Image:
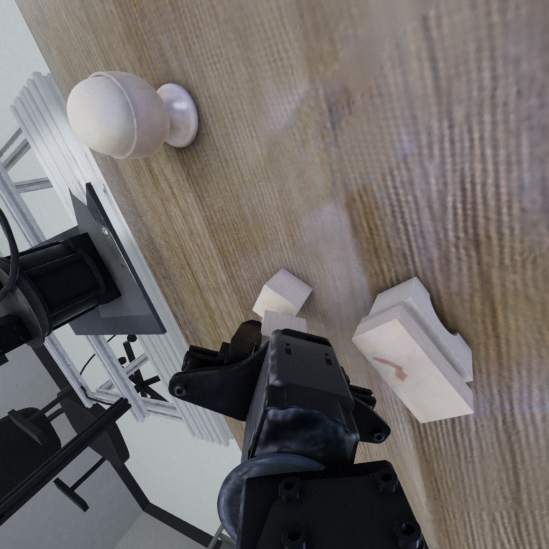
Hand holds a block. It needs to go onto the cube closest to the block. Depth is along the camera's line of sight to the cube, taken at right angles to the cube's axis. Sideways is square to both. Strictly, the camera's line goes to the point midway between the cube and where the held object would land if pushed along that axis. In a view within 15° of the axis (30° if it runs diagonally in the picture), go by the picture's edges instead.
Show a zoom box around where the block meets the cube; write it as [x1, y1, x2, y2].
[210, 230, 350, 370]
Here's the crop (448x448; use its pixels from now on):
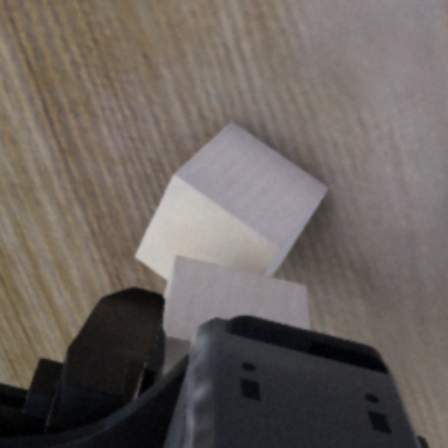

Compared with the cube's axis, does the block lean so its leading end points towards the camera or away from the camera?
Away

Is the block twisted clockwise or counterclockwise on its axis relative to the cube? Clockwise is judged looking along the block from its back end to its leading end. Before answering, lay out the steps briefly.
Across its leading end, its midline runs from [160, 306] to [288, 336]
Matched to the cube, that would run from [164, 296] to [284, 346]
So it's rolled about 11° counterclockwise
=> Counterclockwise

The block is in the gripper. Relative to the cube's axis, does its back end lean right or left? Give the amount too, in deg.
Right, 19 deg

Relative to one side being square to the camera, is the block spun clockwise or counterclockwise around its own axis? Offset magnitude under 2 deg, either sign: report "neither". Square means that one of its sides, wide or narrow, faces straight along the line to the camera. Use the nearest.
Clockwise
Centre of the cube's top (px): [202, 253]
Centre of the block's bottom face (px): [224, 321]
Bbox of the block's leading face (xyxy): [146, 252, 307, 386]
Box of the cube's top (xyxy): [132, 173, 280, 329]
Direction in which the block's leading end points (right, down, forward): [0.06, -0.44, 0.90]
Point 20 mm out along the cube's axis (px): [159, 300]
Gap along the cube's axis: 14.8 mm
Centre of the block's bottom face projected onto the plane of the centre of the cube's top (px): [254, 285]
